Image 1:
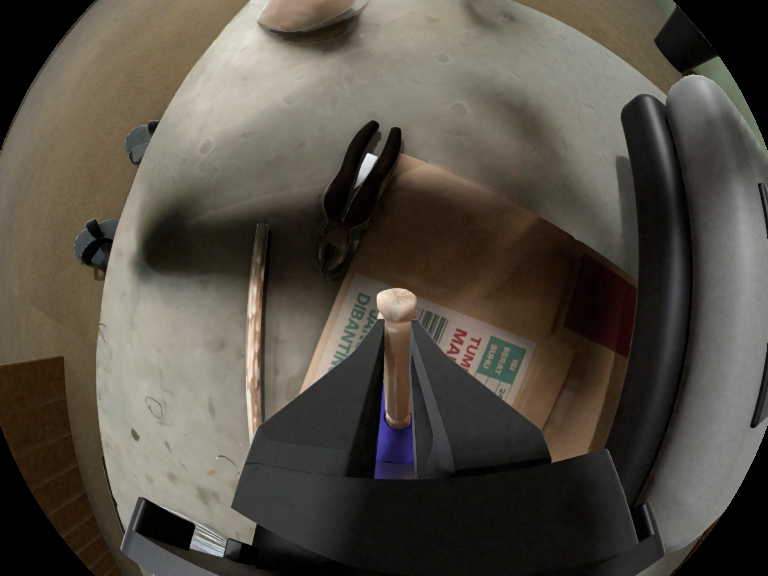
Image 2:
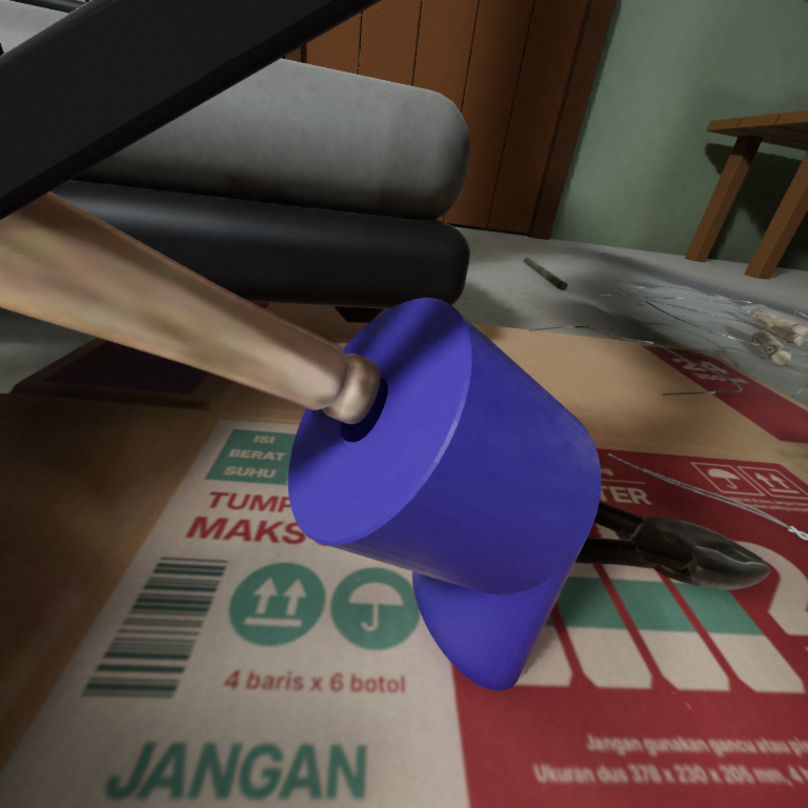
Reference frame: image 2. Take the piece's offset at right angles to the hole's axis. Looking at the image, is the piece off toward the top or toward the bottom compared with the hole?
It's off toward the top of the image.
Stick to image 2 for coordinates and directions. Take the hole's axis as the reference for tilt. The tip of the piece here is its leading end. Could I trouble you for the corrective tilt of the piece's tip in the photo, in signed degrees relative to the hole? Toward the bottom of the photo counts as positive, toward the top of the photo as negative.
+6.5°
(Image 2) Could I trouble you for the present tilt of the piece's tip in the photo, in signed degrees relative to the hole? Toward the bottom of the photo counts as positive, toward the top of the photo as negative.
-6.5°
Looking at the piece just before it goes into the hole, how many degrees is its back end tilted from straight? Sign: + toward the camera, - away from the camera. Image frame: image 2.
+4.8°
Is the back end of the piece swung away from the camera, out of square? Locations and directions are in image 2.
No
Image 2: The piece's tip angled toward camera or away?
away
